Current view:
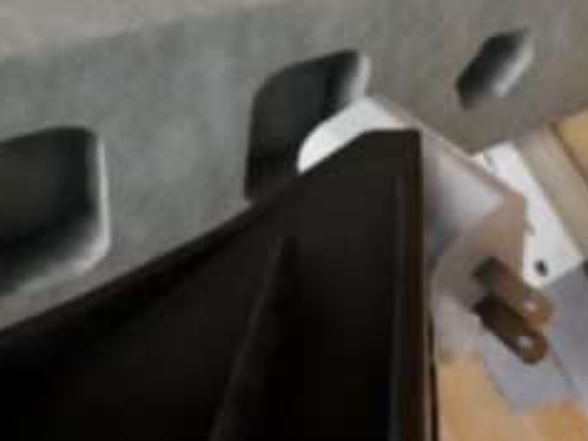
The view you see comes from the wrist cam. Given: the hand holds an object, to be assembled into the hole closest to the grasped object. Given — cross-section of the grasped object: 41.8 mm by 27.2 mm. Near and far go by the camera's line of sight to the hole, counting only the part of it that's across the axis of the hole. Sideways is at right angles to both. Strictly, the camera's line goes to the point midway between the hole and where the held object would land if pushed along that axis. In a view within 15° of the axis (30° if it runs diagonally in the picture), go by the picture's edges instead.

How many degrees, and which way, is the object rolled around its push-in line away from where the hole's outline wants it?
12.7° counterclockwise.

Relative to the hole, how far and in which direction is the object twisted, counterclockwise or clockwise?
It's twisted 12.7° counterclockwise.

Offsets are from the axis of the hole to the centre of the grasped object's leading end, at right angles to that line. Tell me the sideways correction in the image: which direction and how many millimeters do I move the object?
Left, 2.2 mm

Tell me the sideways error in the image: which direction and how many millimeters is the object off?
Right, 2.2 mm

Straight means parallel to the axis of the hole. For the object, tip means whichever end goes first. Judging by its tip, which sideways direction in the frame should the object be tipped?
Right

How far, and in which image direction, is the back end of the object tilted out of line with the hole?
9.2° to the right

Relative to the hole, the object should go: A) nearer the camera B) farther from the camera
A

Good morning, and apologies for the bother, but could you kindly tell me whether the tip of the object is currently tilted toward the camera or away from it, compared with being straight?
Away

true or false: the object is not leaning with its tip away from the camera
false
